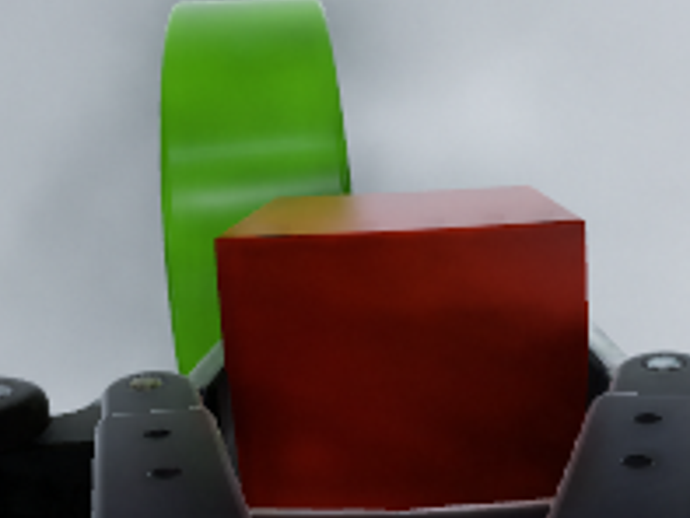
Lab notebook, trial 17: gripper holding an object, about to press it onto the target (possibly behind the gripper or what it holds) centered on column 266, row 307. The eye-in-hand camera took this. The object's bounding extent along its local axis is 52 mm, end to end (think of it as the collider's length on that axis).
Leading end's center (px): [408, 317]
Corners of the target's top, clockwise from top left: [163, 256], [357, 241], [366, 353], [176, 370]
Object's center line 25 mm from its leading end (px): [407, 352]
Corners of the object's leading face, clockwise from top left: [273, 197], [530, 184], [538, 425], [292, 436]
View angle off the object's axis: 14°
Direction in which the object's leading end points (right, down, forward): [-0.02, 0.02, 1.00]
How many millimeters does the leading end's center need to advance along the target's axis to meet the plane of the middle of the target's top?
Can't tell exactly when looking along the axis: probably 7 to 25 mm. A look from the side would settle it.
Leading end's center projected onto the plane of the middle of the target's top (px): [398, 304]
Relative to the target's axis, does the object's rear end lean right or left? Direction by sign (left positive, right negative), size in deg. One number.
+11
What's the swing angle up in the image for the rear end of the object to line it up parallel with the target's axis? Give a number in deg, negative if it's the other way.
0
